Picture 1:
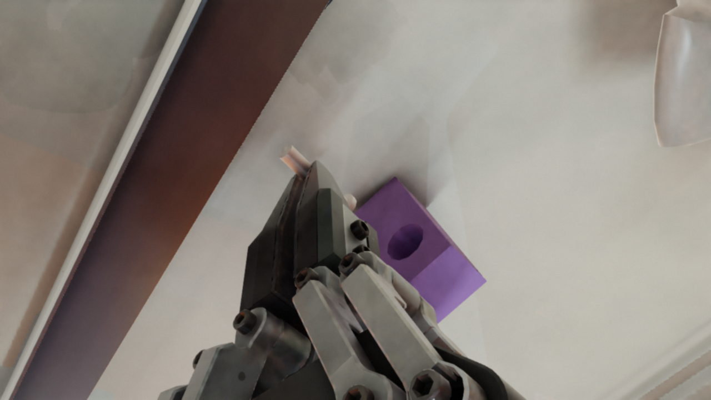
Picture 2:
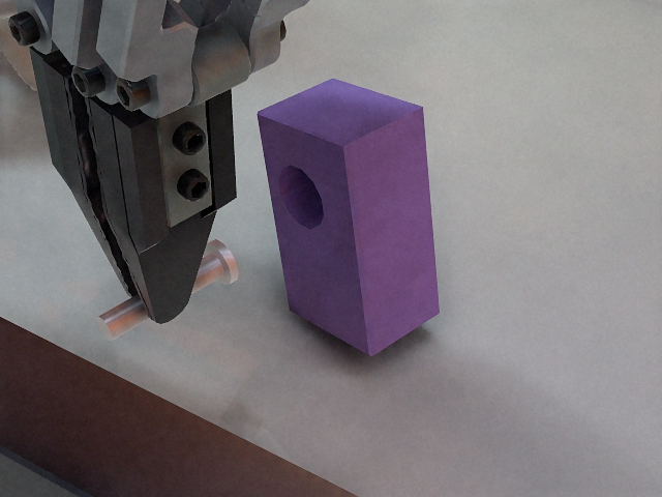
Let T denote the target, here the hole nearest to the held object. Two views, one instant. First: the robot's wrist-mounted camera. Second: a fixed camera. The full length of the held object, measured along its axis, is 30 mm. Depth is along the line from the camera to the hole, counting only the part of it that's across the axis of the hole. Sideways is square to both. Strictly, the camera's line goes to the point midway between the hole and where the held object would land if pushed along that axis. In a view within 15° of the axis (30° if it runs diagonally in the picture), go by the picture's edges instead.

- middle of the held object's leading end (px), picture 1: (345, 208)
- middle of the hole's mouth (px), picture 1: (405, 241)
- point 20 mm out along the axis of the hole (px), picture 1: (371, 209)
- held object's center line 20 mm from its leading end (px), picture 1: (306, 171)
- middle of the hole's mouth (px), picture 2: (300, 197)
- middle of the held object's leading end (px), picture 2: (224, 260)
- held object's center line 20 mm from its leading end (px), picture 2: (146, 304)
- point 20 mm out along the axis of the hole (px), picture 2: (231, 233)
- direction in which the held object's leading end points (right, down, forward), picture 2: [0.75, -0.45, 0.49]
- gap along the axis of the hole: 26.8 mm
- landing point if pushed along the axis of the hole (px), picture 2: (319, 210)
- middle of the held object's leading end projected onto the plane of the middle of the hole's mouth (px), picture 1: (391, 251)
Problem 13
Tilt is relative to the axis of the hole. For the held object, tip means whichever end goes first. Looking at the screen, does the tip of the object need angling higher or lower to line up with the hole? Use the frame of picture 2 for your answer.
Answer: Lower
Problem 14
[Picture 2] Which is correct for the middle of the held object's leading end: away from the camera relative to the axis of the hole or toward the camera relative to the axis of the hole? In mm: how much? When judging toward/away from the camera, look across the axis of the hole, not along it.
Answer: toward, 4.5 mm
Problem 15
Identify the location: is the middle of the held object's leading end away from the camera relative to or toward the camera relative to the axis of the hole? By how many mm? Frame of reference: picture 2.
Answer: toward, 4.5 mm
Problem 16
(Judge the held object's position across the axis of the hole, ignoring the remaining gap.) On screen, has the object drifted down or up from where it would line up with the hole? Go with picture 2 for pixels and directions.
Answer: Down
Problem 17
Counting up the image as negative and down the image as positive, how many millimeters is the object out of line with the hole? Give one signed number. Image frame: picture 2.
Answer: +4.5 mm
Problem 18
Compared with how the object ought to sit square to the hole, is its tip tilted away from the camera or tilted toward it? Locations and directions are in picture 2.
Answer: Toward it
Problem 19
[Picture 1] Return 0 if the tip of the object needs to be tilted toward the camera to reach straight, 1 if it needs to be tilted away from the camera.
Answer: 1
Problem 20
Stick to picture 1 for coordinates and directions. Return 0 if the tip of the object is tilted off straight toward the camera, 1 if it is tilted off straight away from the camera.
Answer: 0
